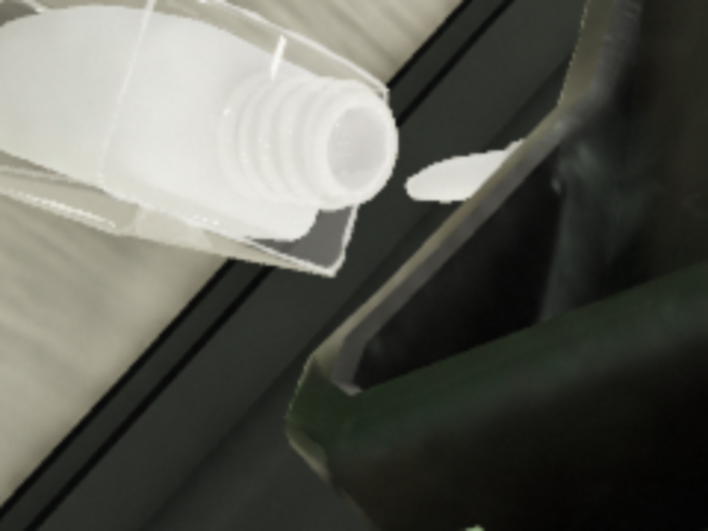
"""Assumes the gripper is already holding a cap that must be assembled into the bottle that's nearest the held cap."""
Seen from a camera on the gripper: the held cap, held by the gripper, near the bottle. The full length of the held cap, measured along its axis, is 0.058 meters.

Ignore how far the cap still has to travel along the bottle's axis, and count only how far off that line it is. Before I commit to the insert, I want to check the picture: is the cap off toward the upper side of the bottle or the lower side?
It's off toward the lower side in the picture.
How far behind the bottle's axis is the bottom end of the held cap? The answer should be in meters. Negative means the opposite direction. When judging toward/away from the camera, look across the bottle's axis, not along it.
0.003
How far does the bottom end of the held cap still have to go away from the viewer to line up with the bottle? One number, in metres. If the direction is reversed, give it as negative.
-0.003
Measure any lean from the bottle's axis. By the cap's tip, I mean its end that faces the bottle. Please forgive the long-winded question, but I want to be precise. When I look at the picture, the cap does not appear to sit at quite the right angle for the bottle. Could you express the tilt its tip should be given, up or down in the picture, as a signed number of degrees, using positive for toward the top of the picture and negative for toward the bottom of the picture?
+15°
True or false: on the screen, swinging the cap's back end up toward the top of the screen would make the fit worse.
True
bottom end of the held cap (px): [415, 187]
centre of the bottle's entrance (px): [359, 147]
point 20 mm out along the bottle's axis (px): [530, 168]
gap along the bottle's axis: 0.004 m
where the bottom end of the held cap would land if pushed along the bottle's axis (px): [380, 183]
